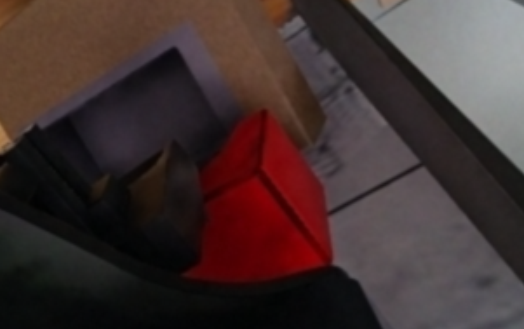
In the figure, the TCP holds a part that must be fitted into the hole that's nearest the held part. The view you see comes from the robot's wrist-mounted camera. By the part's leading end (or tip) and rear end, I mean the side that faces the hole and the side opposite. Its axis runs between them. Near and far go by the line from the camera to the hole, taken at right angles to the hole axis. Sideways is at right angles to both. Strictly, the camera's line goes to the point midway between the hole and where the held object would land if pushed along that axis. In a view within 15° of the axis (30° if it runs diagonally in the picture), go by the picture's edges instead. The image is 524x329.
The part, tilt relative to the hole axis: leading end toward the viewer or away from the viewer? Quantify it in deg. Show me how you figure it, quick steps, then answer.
Leading end at [205, 197]
20 mm back along its center line: [193, 245]
If it were straight, that would be at [175, 235]
The difference has a component of 5.2 px toward the viewer
At about 3.15 px/mm, that's 5.2 / 3.15 = 1.7 mm
Its rear end leans asin(1.7 / 20) = 5° that way, so its leading end points away from the viewer
Final answer: 5° away
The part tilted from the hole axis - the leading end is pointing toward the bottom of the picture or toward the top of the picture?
up
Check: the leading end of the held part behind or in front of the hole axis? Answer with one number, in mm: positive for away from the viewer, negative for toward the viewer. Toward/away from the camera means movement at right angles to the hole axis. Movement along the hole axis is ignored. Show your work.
Leading end at [205, 197], hole at [126, 137]
Gap along the axis ≈ 14.7 mm
Pushed straight in, it lands at [222, 175]
Its miss has a component of 44.7 px toward the viewer
Scale that way ≈ 2.58 px/mm
Offset = 44.7 / 2.58 = 17.3 mm
Final answer: -17.3
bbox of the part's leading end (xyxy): [95, 106, 325, 272]
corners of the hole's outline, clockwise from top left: [37, 131], [175, 44], [233, 144], [87, 212]
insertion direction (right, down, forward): [0.36, -0.30, 0.88]
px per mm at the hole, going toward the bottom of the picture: 3.0
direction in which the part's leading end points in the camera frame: [0.14, -0.42, 0.90]
